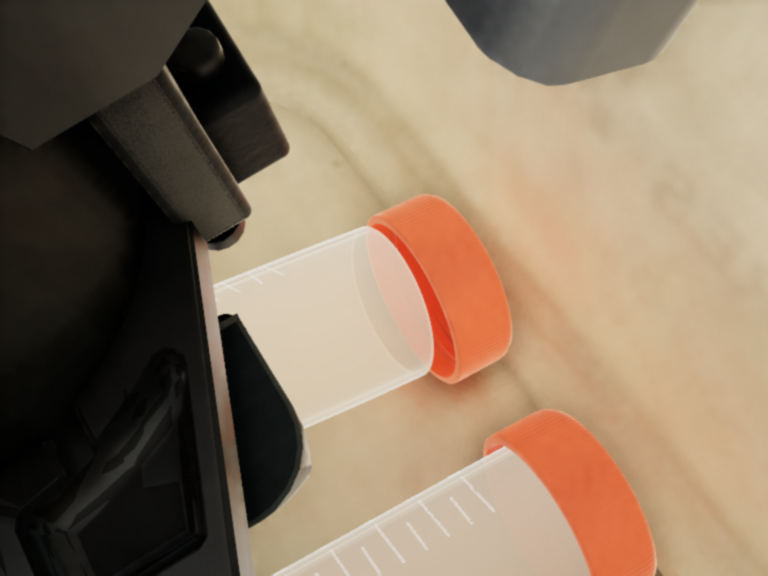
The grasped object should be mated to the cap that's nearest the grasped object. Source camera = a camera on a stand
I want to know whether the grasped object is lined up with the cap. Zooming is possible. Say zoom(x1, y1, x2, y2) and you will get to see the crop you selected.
zoom(260, 130, 550, 420)
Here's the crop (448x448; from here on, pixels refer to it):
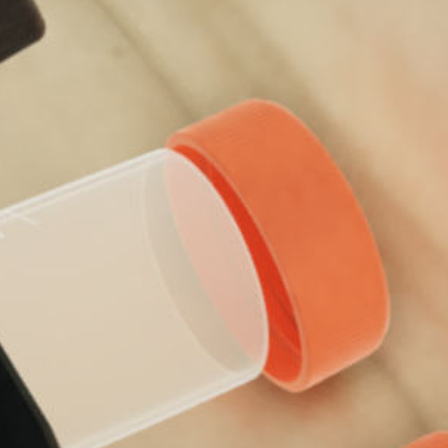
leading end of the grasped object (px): (201, 265)
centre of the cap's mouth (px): (232, 264)
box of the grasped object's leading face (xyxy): [140, 149, 268, 380]
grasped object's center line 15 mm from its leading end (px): (91, 311)
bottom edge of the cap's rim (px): (291, 383)
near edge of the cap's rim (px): (268, 247)
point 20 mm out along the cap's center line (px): (87, 336)
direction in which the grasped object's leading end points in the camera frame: [0.86, -0.35, 0.37]
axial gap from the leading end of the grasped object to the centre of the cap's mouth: 4.1 mm
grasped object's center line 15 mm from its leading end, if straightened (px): (91, 320)
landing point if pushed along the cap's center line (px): (230, 251)
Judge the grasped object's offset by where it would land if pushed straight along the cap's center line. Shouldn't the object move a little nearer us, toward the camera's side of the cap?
No
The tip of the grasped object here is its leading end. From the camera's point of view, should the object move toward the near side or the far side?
Toward the far side.
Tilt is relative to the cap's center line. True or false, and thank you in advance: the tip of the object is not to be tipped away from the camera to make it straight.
True
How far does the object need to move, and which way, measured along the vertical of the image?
1.5 mm toward the bottom
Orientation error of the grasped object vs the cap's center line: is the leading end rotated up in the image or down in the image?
down
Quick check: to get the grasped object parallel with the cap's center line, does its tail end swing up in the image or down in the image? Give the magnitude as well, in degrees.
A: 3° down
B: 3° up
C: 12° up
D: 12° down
A
